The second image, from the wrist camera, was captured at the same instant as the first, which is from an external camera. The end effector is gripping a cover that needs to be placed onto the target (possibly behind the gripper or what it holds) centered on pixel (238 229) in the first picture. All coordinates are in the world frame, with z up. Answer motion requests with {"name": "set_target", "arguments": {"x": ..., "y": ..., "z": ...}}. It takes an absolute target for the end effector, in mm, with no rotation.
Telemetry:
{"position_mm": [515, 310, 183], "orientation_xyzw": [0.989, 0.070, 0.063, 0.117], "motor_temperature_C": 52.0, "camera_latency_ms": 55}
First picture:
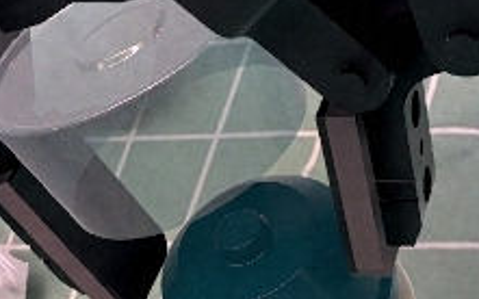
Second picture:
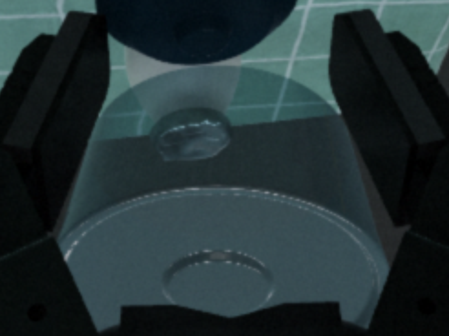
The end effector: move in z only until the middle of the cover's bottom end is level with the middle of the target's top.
{"name": "set_target", "arguments": {"x": 515, "y": 310, "z": 158}}

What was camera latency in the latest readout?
55 ms
